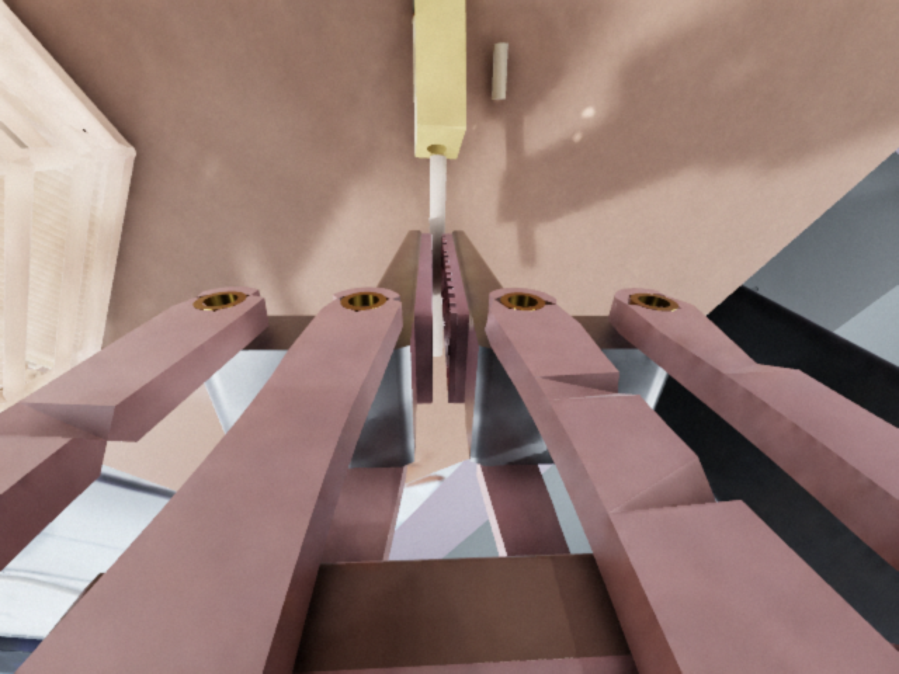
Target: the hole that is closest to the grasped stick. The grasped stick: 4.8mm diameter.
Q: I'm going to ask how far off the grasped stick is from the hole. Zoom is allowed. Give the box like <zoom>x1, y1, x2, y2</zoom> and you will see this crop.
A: <zoom>370, 120, 520, 270</zoom>
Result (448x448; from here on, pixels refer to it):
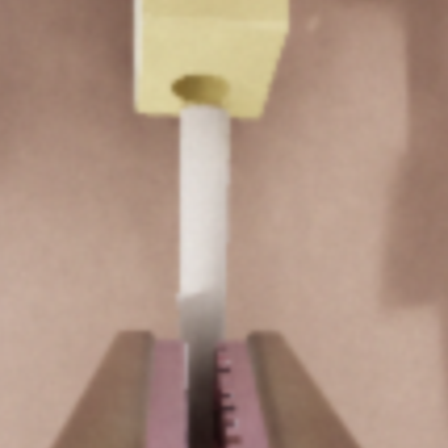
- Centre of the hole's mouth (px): [201, 88]
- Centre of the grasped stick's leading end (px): [204, 111]
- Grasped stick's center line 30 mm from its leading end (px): [200, 420]
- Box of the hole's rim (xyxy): [171, 73, 231, 102]
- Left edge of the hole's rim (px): [171, 88]
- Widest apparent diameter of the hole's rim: 60 px
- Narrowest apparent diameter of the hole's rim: 29 px
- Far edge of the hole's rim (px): [201, 103]
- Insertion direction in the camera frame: [-0.01, -1.00, -0.06]
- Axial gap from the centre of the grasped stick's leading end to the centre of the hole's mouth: 0.0009 m
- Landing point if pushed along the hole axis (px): [204, 102]
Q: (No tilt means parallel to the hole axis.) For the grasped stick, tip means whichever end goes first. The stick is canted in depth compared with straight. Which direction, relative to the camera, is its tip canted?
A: Toward the camera
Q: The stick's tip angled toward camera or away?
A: toward
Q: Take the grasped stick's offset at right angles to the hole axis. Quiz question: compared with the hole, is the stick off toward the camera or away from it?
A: Away from it
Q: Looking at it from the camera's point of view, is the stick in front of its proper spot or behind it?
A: behind
